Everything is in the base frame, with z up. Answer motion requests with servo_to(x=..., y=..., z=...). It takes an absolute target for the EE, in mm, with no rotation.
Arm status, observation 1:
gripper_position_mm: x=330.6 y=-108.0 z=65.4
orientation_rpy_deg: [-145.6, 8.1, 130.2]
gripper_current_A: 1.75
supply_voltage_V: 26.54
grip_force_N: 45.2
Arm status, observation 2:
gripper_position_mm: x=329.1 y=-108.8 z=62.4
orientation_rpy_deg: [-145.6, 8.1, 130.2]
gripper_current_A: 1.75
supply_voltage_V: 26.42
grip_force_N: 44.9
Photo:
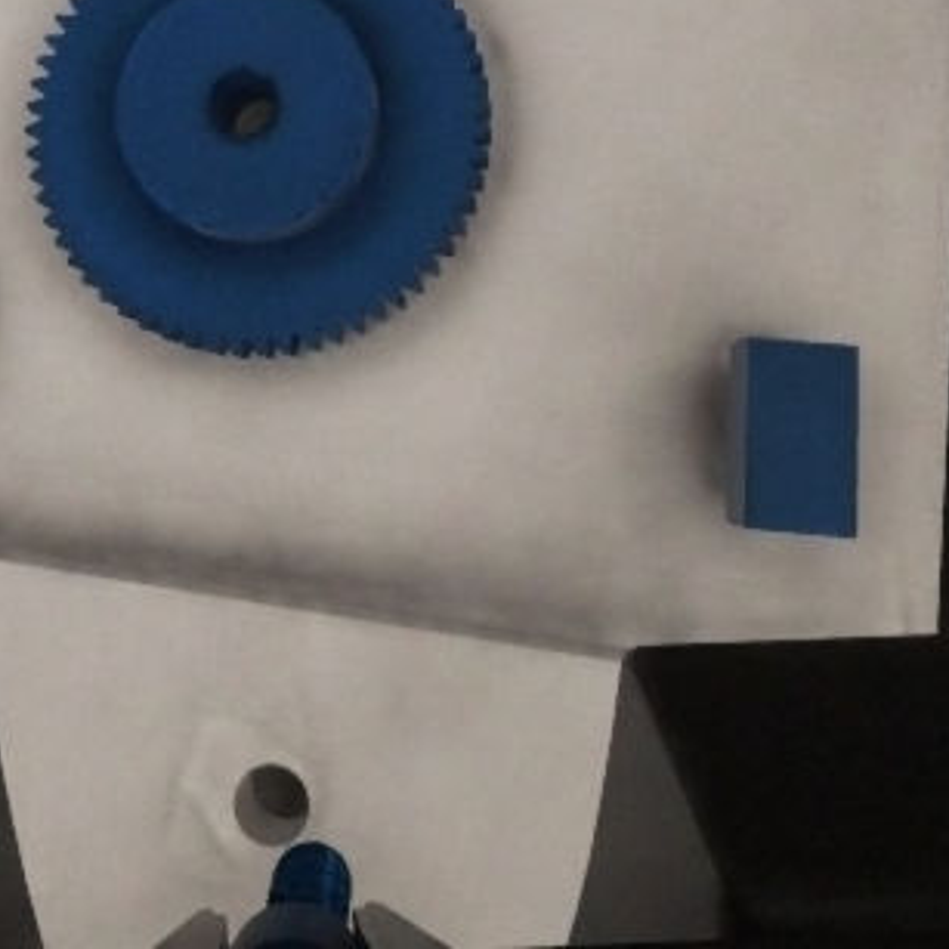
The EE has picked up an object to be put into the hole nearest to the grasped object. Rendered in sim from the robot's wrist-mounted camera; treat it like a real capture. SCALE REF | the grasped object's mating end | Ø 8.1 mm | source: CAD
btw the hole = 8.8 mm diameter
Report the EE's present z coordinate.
62.4 mm
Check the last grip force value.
44.9 N
